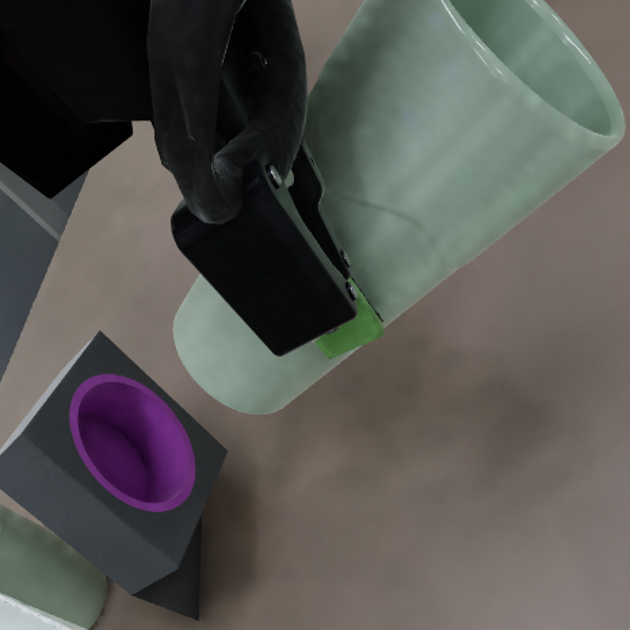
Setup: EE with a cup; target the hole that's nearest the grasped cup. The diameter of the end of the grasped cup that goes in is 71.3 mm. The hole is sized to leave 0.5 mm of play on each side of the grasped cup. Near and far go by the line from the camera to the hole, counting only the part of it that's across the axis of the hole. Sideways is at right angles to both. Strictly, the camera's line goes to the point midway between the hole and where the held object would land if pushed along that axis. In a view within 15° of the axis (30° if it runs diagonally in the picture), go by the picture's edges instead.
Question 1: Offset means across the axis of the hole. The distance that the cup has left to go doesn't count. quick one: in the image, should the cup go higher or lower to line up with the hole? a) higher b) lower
b
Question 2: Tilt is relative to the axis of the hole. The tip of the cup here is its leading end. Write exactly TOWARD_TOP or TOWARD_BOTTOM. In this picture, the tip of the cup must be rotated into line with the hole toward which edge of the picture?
TOWARD_TOP
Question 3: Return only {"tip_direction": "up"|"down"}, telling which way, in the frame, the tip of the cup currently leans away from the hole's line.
{"tip_direction": "down"}
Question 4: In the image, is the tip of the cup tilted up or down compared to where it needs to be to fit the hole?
down
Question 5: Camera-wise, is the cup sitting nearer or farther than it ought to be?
farther
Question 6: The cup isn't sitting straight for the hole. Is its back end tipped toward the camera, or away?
Toward
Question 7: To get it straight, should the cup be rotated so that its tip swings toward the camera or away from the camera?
Toward the camera
